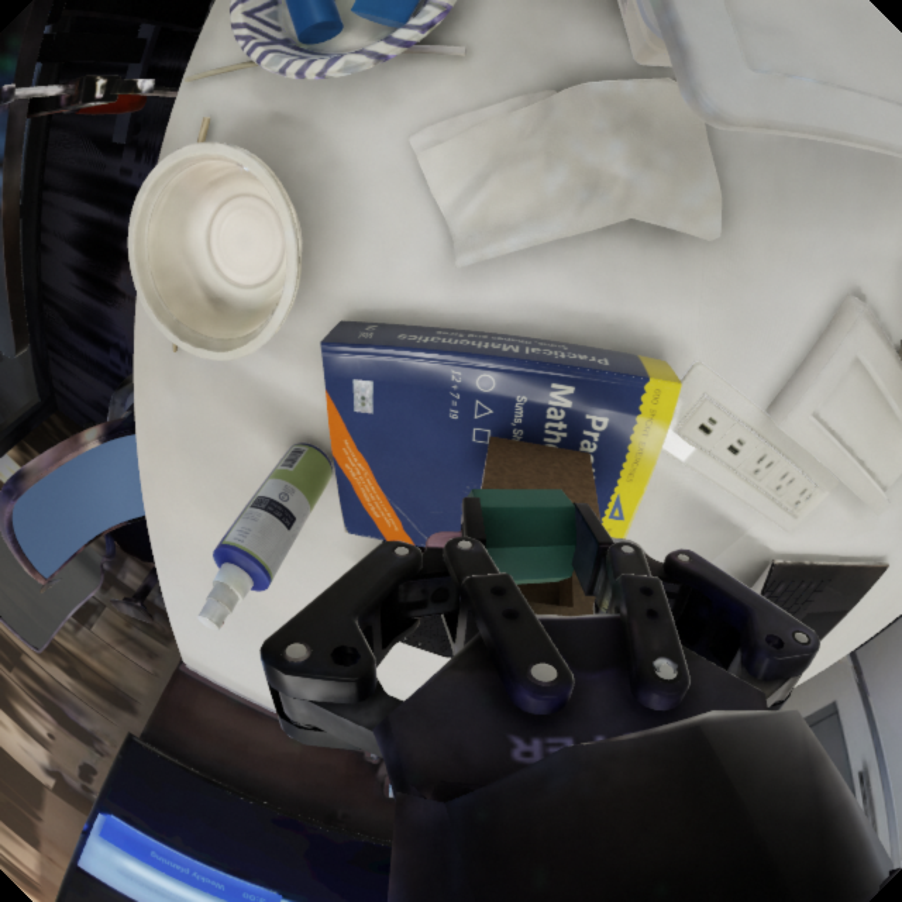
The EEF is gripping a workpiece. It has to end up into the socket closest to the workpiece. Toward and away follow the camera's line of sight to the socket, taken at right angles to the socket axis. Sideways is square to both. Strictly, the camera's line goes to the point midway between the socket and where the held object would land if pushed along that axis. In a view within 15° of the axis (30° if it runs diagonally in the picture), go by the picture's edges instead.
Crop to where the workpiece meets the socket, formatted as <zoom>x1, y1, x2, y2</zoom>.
<zoom>360, 410, 650, 700</zoom>
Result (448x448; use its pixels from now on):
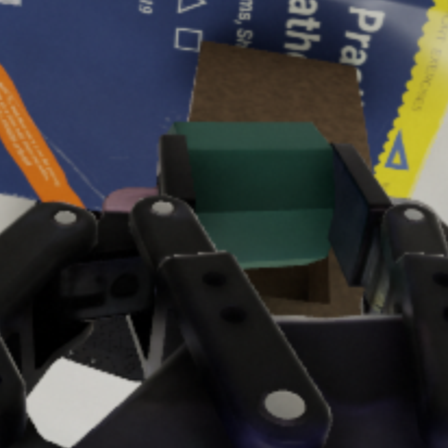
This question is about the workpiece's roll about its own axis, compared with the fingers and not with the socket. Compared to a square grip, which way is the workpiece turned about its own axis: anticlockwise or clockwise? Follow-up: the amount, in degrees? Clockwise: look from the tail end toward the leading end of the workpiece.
Anticlockwise, 8°
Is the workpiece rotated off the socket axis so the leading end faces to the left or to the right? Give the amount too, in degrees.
Right, 6°
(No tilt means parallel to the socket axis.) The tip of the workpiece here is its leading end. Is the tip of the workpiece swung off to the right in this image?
Yes.
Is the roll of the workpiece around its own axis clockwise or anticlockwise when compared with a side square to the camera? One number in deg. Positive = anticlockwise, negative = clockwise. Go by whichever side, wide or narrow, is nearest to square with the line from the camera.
21
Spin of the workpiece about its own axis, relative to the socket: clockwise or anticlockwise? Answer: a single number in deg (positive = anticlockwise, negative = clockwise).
15
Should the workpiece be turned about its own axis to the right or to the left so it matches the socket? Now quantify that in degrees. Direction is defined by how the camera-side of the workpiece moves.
Left, 15°
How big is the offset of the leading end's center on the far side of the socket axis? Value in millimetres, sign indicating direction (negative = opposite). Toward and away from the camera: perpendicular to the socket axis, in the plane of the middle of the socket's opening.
-16.4
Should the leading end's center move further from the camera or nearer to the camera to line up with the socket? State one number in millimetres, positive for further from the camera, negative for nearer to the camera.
16.4
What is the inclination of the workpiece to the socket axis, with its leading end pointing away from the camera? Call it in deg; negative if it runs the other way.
-15
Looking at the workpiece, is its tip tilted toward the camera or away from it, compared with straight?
toward
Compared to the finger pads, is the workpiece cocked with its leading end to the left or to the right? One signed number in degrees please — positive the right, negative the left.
-1
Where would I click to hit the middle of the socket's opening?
(264, 243)
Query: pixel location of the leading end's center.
(232, 252)
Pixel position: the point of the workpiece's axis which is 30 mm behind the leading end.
(249, 161)
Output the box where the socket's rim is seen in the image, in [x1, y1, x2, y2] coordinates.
[192, 188, 330, 304]
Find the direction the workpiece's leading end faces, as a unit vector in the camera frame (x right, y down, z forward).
[-0.08, 0.93, 0.35]
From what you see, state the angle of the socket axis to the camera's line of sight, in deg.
40°
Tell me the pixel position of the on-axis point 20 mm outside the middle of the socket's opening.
(279, 202)
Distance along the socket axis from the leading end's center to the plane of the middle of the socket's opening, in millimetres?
11.6 mm
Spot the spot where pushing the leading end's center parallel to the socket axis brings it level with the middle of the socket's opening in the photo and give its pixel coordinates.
(225, 274)
